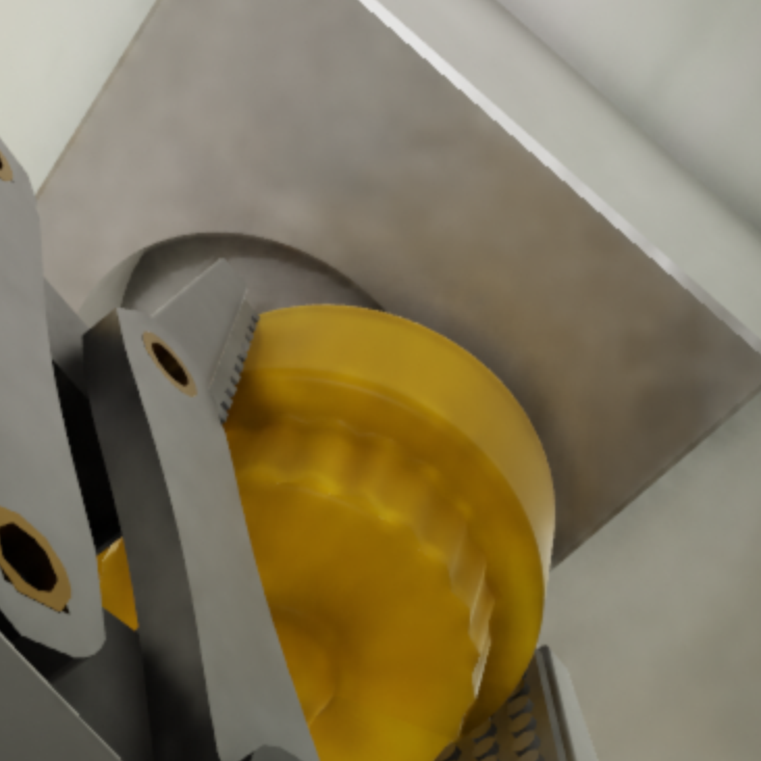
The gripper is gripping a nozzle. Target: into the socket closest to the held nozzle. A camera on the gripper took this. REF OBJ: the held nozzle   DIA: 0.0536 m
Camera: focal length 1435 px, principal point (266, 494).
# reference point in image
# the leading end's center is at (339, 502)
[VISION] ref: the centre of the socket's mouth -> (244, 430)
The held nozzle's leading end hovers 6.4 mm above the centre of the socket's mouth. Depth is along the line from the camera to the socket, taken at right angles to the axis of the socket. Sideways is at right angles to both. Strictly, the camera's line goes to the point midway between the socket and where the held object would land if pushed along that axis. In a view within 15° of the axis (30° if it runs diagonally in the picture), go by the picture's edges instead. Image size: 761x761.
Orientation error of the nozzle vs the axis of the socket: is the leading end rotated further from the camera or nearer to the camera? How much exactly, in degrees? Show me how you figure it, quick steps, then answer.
Leading end at (339, 502)
30 mm back along its center line: (287, 634)
If it were straight, that would be at (250, 632)
The difference has a component of 20.0 px nearer to the camera
At about 6.99 px/mm, that's 20.0 / 6.99 = 2.9 mm
Its rear end leans asin(2.9 / 30) = 6° that way, so its leading end points further from the camera
So: 6° further
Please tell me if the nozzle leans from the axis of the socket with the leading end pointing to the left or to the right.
Left
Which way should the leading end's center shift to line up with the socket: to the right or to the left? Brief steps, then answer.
Leading end at (339, 502), socket at (244, 430)
Gap along the axis ≈ 6.4 mm
Pushed straight in, it lands at (355, 479)
Its miss has a component of 116.9 px to the right
Scale that way ≈ 7.65 px/mm
Offset = 116.9 / 7.65 = 15.3 mm
So: Left
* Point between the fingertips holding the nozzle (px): (328, 527)
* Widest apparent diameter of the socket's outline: 412 px
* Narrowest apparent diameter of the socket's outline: 338 px
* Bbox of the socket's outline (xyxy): [61, 232, 443, 605]
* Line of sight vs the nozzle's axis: 31°
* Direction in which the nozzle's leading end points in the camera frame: [0.23, -0.47, 0.85]
